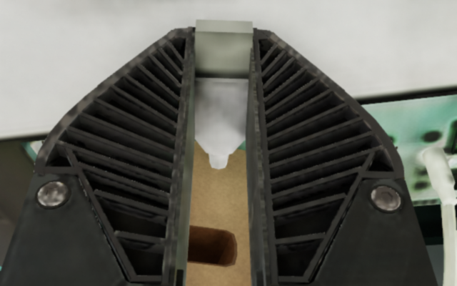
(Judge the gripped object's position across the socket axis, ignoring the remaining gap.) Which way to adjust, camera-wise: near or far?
Near.

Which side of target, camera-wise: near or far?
Far.

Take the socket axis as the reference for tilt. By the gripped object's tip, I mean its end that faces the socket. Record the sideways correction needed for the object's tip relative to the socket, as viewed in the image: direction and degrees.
Left, 12°

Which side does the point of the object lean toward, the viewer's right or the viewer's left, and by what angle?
The viewer's right, 12°

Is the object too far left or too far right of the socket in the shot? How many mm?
Left, 4.6 mm
